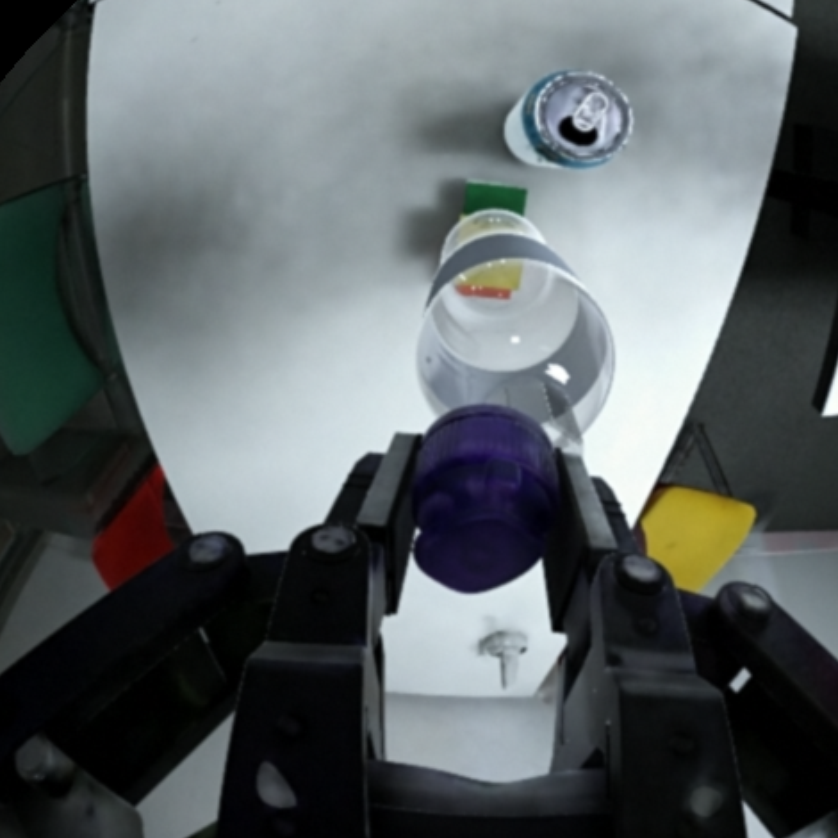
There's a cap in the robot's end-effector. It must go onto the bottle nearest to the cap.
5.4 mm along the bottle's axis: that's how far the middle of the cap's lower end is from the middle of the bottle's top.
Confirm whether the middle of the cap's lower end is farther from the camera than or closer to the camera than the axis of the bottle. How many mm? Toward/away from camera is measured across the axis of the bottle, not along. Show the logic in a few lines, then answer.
Leading end at [486, 462], bottle at [534, 464]
Gap along the axis ≈ 5.4 mm
Pushed straight on, it lands at [485, 447]
Its miss has a component of 22.5 px closer to the camera
Scale that way ≈ 3.12 px/mm
Offset = 22.5 / 3.12 = 7.2 mm
Final answer: Closer, 7.2 mm
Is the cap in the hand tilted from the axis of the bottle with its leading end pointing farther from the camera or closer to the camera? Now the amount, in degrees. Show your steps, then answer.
Leading end at [486, 462]
20 mm back along its center line: [483, 526]
If it were straight, that would be at [489, 527]
The difference has a component of 1.4 px closer to the camera
At about 3.34 px/mm, that's 1.4 / 3.34 = 0.4 mm
Its tail end leans asin(0.4 / 20) = 1° that way, so its leading end points farther from the camera
Final answer: Farther, 1°
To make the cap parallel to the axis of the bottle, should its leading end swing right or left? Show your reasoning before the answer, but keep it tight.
Leading end at [486, 462]
20 mm back along its center line: [483, 526]
If it were straight, that would be at [489, 527]
The difference has a component of 6.2 px left
At about 5.05 px/mm, that's 6.2 / 5.05 = 1.2 mm
Its tail end leans asin(1.2 / 20) = 3° that way, so its leading end points right
Final answer: Left
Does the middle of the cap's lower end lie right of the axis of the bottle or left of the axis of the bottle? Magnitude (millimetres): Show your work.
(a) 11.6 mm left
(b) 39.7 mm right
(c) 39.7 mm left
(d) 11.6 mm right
Leading end at [486, 462], bottle at [534, 464]
Gap along the axis ≈ 5.4 mm
Pushed straight on, it lands at [485, 447]
Its miss has a component of 46.9 px left
Scale that way ≈ 4.06 px/mm
Offset = 46.9 / 4.06 = 11.6 mm
Final answer: a
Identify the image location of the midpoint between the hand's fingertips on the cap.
[483, 478]
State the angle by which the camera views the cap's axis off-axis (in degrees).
40°
